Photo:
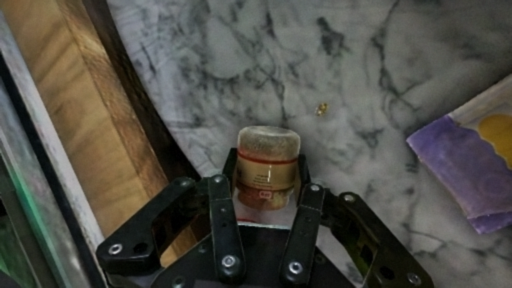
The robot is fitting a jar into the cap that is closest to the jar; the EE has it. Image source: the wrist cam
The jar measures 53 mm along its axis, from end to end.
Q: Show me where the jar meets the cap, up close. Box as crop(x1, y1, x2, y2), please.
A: crop(150, 58, 380, 288)
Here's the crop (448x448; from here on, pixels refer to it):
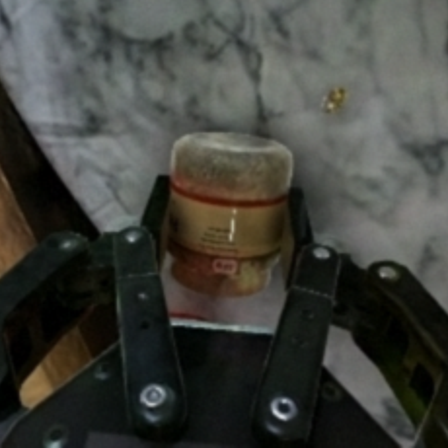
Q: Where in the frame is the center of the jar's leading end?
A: x=220, y=271
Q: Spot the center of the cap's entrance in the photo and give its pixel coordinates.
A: x=178, y=338
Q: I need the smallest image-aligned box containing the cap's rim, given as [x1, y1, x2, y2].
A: [129, 313, 226, 367]
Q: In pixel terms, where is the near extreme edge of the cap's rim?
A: x=173, y=367
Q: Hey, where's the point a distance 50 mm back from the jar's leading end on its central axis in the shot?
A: x=233, y=149
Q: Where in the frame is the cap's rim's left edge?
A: x=130, y=332
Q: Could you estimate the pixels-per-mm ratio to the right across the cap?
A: 2.4
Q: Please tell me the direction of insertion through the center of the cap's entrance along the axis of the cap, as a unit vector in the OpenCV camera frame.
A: [-0.10, 0.98, 0.19]
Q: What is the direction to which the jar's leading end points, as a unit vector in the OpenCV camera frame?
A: [-0.09, 0.96, 0.25]
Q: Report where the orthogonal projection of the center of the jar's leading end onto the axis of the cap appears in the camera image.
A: x=185, y=264
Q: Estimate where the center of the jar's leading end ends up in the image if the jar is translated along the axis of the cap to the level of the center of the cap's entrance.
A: x=211, y=346
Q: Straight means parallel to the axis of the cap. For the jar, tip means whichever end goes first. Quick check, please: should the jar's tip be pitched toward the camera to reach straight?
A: Yes
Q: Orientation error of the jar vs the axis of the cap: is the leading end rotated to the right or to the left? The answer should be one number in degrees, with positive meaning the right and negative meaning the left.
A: 1
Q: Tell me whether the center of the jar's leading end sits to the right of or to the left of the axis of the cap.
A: Right
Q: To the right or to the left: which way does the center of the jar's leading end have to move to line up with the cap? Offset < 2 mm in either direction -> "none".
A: Left
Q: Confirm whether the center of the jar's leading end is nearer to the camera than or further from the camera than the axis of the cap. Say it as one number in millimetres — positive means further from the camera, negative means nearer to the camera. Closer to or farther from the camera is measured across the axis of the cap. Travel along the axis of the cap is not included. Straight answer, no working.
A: -3.1
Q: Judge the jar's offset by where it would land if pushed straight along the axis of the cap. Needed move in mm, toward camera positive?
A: -3.1 mm
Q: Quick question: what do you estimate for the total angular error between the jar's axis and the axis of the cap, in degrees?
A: 3°
